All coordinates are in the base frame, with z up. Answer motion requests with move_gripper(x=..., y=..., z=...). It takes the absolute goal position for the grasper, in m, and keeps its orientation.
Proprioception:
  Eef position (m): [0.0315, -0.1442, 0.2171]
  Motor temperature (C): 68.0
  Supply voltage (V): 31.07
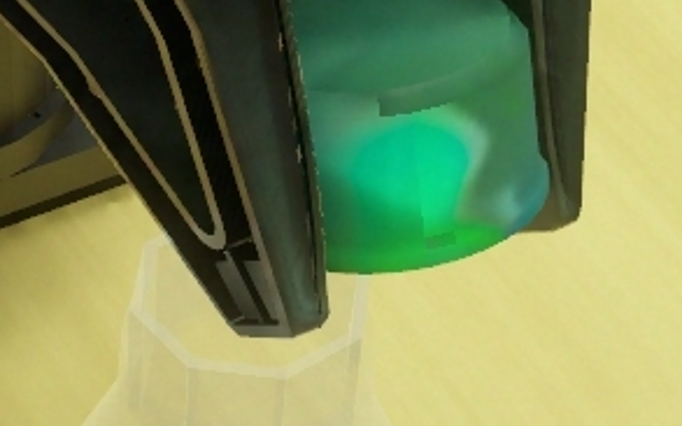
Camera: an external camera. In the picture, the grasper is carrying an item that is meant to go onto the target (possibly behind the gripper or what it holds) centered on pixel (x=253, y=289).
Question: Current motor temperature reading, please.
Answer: 68.0 C

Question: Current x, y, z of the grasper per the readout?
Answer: [0.0315, -0.1442, 0.2171]
